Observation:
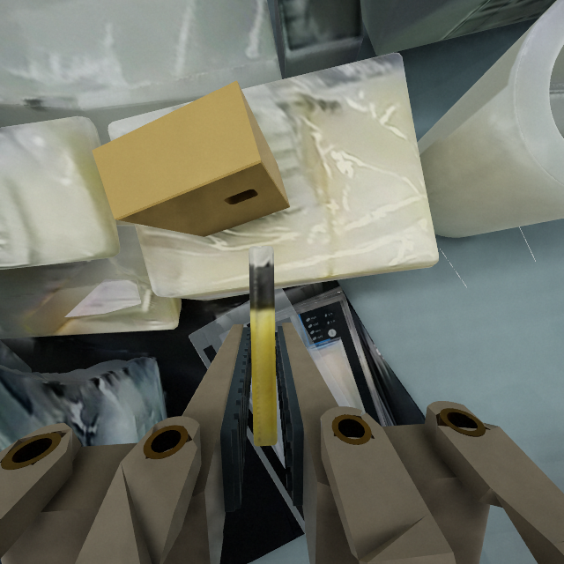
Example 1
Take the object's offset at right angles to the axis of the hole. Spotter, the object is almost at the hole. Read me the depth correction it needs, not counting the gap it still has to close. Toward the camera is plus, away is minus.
-3 mm
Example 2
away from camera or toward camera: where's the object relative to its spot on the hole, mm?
toward camera, 3 mm
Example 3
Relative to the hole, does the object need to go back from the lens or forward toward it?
Back from the lens, 3 mm.
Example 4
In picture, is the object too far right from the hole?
Yes
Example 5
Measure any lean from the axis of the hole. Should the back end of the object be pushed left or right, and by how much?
Right, 16°
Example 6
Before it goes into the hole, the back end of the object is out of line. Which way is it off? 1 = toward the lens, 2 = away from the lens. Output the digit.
2
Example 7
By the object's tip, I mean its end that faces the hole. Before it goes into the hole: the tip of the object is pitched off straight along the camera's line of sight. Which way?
Toward the lens
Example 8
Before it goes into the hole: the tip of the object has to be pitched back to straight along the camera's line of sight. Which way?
Away from the lens
